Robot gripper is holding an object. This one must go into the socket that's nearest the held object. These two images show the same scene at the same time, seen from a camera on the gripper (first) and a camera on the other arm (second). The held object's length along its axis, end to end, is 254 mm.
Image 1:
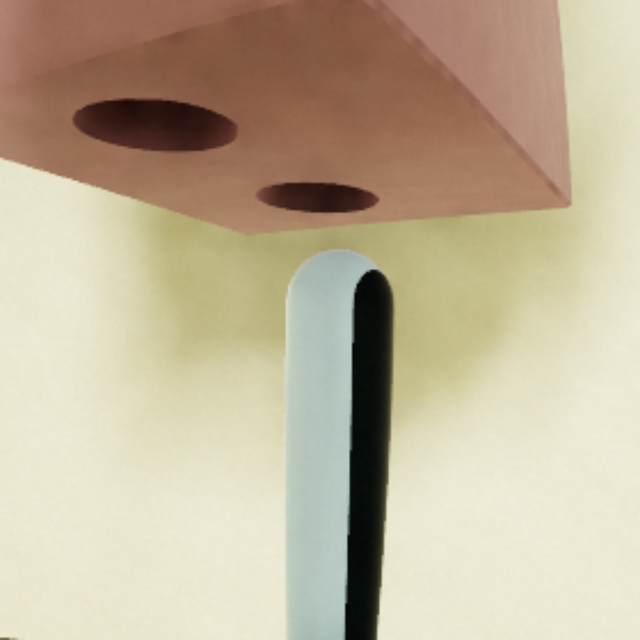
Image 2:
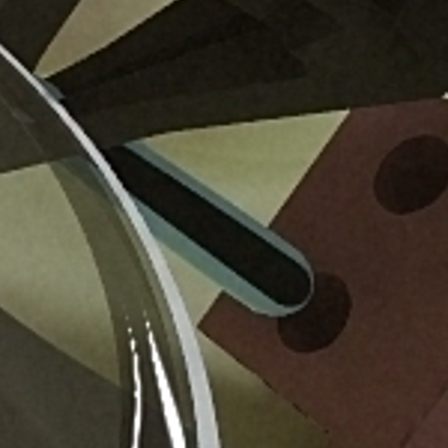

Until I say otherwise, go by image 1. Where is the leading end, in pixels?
(341, 251)
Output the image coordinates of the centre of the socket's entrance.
(317, 198)
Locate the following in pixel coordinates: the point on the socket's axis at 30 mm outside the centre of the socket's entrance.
(313, 421)
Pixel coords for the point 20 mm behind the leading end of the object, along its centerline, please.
(335, 404)
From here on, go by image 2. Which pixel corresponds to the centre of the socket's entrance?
(312, 312)
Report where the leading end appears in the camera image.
(297, 296)
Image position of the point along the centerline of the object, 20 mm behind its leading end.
(216, 238)
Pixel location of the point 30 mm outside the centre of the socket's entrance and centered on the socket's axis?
(184, 234)
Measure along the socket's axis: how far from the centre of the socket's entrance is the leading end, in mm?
8 mm
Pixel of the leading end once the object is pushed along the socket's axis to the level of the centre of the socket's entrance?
(332, 317)
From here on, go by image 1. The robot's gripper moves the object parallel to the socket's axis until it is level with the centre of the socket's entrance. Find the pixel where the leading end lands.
(341, 193)
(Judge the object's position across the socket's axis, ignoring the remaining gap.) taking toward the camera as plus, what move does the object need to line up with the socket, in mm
-3 mm
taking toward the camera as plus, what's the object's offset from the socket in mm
+3 mm
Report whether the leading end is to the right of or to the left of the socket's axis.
right
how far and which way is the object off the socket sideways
3 mm right
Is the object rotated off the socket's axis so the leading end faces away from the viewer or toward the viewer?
away
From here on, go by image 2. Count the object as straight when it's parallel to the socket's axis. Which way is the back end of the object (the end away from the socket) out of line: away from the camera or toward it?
Toward it
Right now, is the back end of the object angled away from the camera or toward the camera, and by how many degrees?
Toward the camera, 2 degrees
